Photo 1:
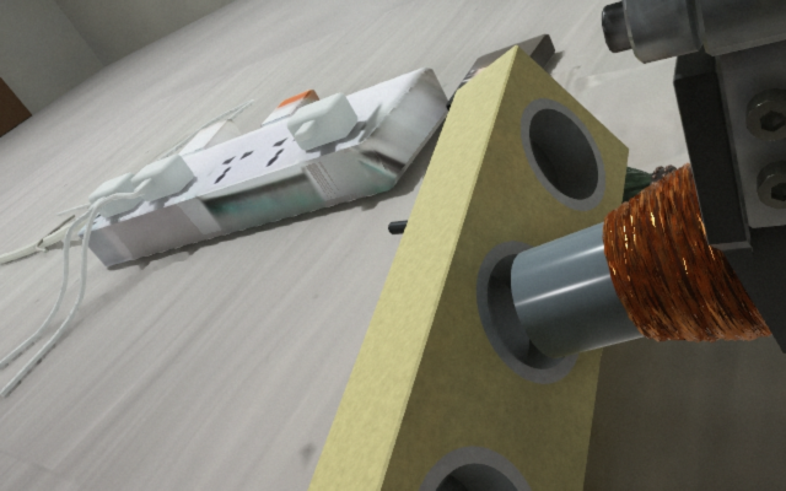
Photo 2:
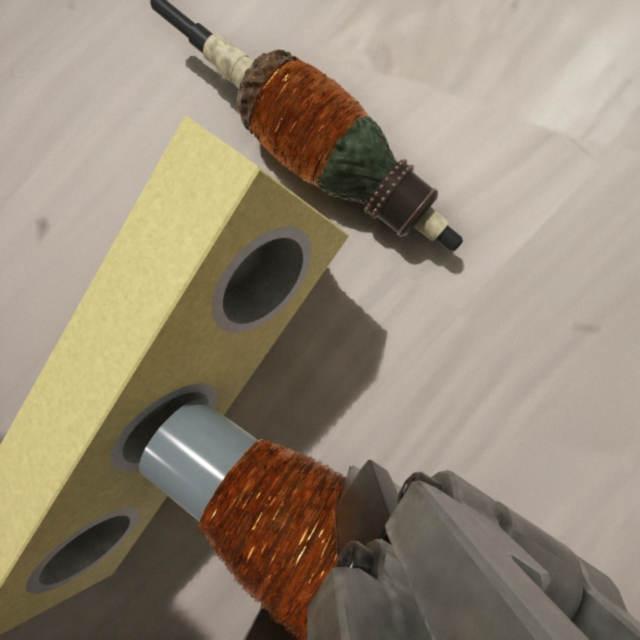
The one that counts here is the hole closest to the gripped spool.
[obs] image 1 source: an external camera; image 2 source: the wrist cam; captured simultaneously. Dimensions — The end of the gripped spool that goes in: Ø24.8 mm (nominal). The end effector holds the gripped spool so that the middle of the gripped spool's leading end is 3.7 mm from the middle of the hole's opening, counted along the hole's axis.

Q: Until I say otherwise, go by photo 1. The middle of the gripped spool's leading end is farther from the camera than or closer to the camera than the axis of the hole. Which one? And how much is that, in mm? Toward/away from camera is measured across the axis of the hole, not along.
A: closer, 0.2 mm

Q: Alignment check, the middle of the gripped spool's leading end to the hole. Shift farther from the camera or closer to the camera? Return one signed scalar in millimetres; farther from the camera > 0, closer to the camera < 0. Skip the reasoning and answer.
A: 0.2

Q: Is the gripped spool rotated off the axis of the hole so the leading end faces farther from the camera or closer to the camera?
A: closer
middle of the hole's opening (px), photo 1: (531, 310)
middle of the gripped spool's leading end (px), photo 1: (541, 303)
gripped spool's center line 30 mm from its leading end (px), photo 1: (673, 263)
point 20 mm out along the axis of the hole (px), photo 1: (602, 284)
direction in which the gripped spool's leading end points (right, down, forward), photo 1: [-0.74, 0.32, 0.59]
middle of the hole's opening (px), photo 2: (168, 427)
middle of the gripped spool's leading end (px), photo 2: (174, 436)
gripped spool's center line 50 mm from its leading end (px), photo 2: (320, 549)
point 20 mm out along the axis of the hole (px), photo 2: (209, 479)
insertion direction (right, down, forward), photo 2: [-0.70, -0.60, 0.40]
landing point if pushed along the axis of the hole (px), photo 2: (167, 427)
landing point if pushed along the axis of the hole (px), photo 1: (529, 308)

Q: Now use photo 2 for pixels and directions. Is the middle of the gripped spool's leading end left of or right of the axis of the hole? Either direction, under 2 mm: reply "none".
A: none

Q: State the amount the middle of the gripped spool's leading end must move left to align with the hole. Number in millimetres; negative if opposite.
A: -0.2

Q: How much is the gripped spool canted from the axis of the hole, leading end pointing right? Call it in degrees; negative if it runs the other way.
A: -12

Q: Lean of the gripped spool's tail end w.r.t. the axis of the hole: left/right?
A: right
